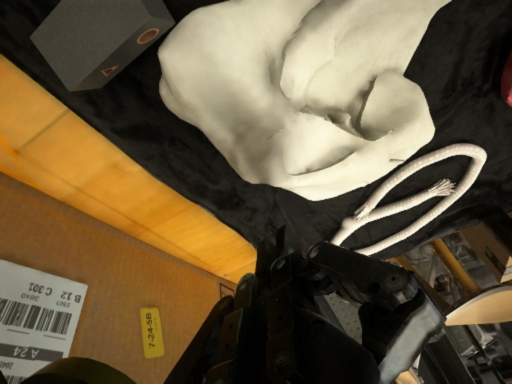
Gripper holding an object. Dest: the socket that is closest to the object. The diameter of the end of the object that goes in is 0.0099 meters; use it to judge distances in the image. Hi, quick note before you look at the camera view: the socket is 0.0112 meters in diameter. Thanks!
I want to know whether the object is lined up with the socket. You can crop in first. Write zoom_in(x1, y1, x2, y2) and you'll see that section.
zoom_in(60, 0, 340, 280)
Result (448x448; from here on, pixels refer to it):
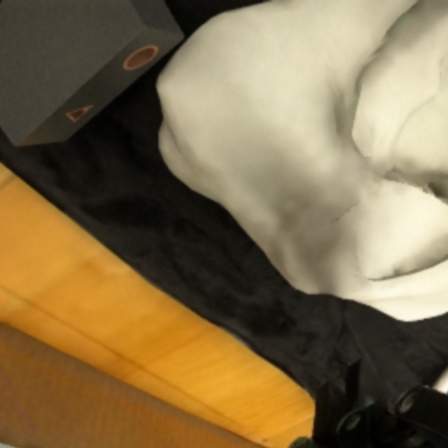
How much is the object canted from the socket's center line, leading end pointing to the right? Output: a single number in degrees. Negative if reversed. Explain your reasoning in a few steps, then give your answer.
Leading end at (341, 364)
10 mm back along its center line: (353, 384)
If it were straight, that would be at (352, 383)
The difference has a component of 0.2 px to the left
At about 2.3 px/mm, that's 0.2 / 2.3 = 0.1 mm
Its tail end leans asin(0.1 / 10) = 1° that way, so its leading end points to the right
=> 1
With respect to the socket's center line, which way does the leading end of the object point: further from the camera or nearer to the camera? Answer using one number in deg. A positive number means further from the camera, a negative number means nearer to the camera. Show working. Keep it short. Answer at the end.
If it were straight, the object would be seen about 112° from end-on
It's seen about 89° from end-on
Its tail end leans 112 - 89 = 23° nearer to the camera, so its leading end points further from the camera
=> 23
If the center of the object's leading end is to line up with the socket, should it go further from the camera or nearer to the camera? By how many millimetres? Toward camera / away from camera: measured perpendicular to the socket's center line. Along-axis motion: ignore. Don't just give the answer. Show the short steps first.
Leading end at (341, 364), socket at (140, 57)
Gap along the axis ≈ 140.0 mm
Pushed straight in, it lands at (148, 55)
Its miss has a component of 1.9 px further from the camera
Scale that way ≈ 1.11 px/mm
Offset = 1.9 / 1.11 = 1.7 mm
=> nearer, 1.7 mm
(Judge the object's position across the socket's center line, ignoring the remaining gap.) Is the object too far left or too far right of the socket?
right
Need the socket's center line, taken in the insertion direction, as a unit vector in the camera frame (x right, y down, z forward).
[-0.51, -0.82, -0.25]
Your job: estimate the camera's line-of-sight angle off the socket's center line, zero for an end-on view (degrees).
71 degrees
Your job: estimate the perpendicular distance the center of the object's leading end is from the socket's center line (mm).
3.3 mm
